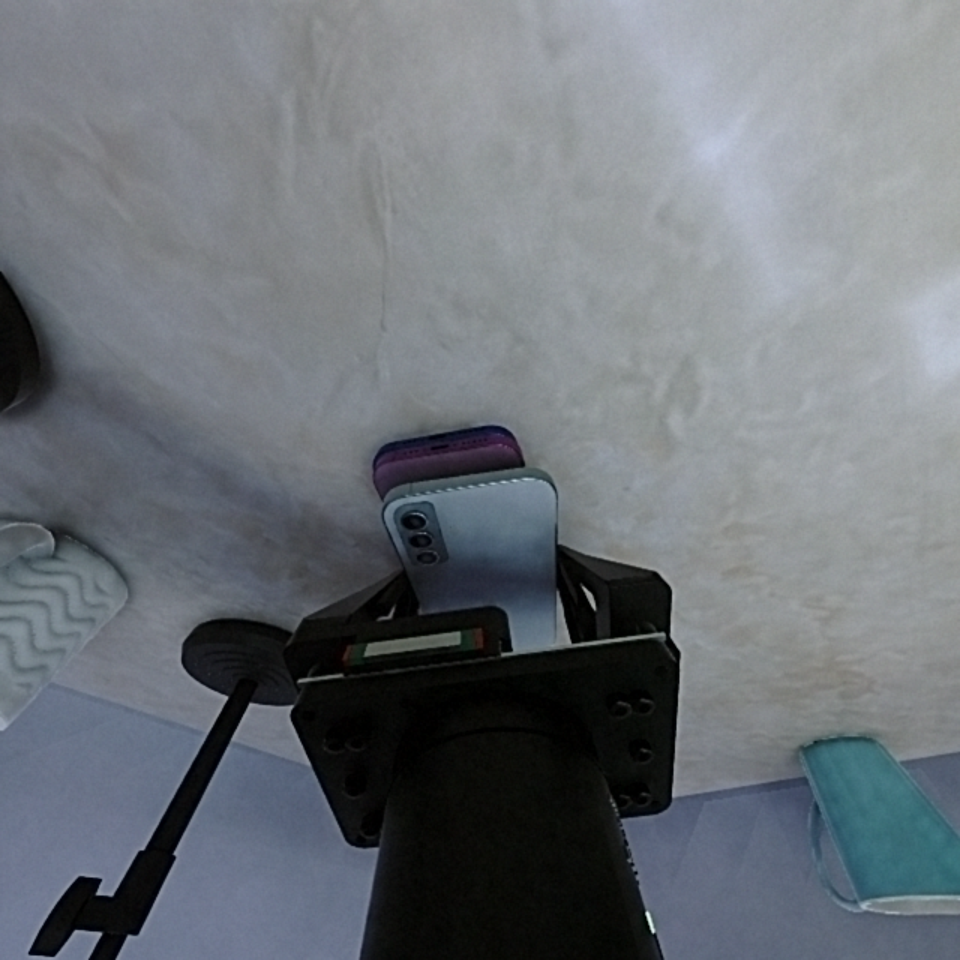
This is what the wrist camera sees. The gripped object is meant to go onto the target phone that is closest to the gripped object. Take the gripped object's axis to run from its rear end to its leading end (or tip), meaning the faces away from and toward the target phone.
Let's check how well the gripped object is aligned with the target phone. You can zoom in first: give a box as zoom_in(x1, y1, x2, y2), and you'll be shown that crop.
zoom_in(240, 300, 670, 730)
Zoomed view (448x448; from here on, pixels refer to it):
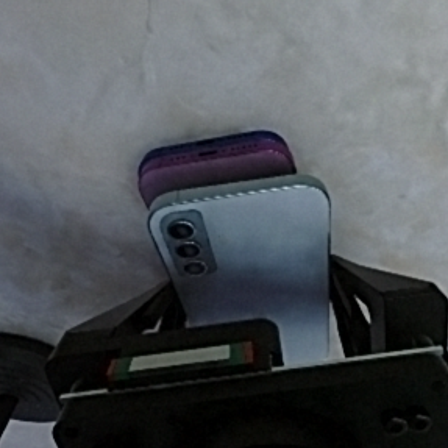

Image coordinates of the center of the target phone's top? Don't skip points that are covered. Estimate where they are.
[245, 274]

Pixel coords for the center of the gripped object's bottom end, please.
[255, 291]

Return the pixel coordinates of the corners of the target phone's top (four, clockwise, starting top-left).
[127, 171], [290, 144], [329, 345], [218, 354]

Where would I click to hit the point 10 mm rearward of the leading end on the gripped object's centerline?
[257, 309]

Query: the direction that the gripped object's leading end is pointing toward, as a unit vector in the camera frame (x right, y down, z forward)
[-0.07, -0.65, 0.75]

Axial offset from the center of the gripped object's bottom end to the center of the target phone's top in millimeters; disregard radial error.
12 mm

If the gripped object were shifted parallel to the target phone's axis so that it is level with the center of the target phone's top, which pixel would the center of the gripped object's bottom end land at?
[256, 273]

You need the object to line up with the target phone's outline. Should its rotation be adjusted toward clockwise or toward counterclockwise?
It should be adjusted toward counterclockwise.

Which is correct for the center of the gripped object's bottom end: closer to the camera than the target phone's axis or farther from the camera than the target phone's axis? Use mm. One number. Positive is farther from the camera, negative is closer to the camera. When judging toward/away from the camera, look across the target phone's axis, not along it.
-1

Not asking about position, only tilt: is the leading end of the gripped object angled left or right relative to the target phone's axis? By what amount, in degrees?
7 degrees left

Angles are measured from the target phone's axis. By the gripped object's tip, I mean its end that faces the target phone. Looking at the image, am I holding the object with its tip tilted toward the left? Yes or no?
Yes

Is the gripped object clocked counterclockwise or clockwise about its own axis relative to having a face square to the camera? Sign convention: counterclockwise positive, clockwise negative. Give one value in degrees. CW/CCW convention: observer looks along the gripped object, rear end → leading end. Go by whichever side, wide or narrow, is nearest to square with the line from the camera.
4

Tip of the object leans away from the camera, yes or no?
No

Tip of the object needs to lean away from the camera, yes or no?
Yes

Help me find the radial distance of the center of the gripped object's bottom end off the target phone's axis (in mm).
6
